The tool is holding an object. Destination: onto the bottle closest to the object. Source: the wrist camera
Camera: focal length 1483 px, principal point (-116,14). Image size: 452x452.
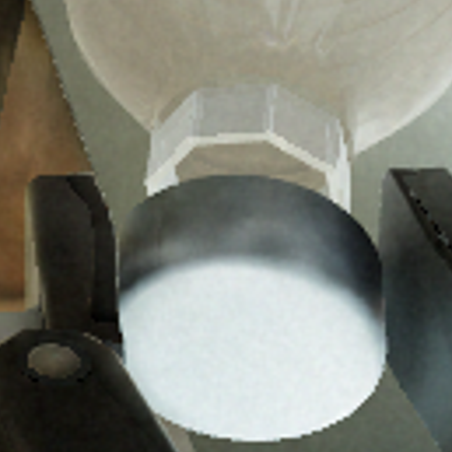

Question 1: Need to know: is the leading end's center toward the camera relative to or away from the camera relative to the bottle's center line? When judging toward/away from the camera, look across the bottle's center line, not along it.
toward
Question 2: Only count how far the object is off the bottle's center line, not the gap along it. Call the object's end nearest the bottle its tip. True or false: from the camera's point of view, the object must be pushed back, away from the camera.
True
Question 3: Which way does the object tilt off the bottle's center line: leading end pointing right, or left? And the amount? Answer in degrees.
0.9 degrees left
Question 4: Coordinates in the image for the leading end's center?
(242,269)
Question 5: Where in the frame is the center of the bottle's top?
(246,205)
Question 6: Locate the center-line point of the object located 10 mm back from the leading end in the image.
(239,336)
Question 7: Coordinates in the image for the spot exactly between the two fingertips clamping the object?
(236,249)
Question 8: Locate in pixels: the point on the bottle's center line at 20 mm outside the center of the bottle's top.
(237,330)
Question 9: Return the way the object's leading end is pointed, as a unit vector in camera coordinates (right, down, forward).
[0.22, -0.59, 0.78]
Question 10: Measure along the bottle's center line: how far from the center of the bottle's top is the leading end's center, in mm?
13.4 mm
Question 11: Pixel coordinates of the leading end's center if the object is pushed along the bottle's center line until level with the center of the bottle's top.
(248,188)
